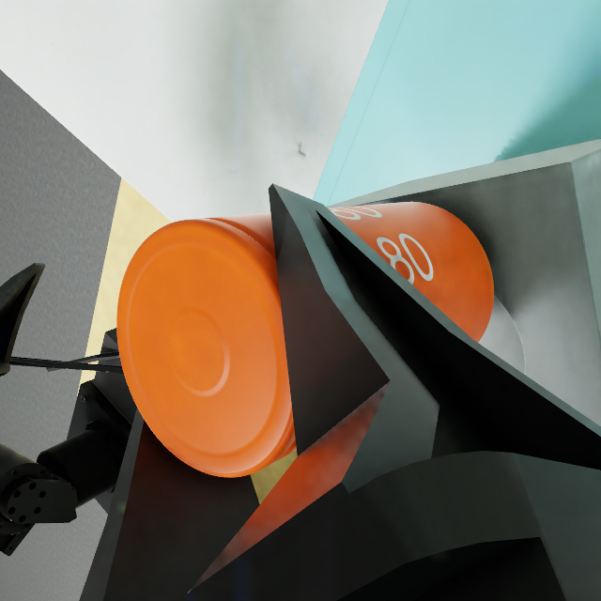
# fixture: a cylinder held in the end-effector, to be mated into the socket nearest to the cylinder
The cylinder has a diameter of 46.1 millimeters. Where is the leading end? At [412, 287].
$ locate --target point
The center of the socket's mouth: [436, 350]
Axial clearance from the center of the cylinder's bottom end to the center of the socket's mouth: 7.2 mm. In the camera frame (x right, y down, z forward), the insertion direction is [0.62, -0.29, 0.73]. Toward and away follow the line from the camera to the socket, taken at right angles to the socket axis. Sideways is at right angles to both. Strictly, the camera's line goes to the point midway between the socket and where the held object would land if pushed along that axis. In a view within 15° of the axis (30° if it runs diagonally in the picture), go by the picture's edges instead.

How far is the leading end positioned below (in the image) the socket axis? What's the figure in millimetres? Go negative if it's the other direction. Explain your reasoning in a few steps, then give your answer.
Leading end at [412, 287], socket at [436, 350]
Gap along the axis ≈ 7.2 mm
Pushed straight in, it lands at [425, 280]
Its miss has a component of 65.0 px toward the top of the picture
Scale that way ≈ 3.57 px/mm
Offset = 65.0 / 3.57 = 18.2 mm
Answer: -18.2

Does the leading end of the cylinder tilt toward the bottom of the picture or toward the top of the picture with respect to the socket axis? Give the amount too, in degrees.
down, 6 degrees

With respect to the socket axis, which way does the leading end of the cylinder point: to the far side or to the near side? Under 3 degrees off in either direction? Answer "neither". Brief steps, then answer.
If it were straight, the cylinder would be seen about 34° from end-on
It's seen about 29° from end-on
Its back end leans 34 - 29 = 5° to the near side, so its leading end points to the far side
Answer: far side
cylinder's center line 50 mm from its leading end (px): [299, 321]
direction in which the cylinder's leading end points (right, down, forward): [0.61, -0.16, 0.78]
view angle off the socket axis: 35 degrees
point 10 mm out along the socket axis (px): [419, 363]
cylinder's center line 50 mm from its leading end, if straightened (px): [297, 351]
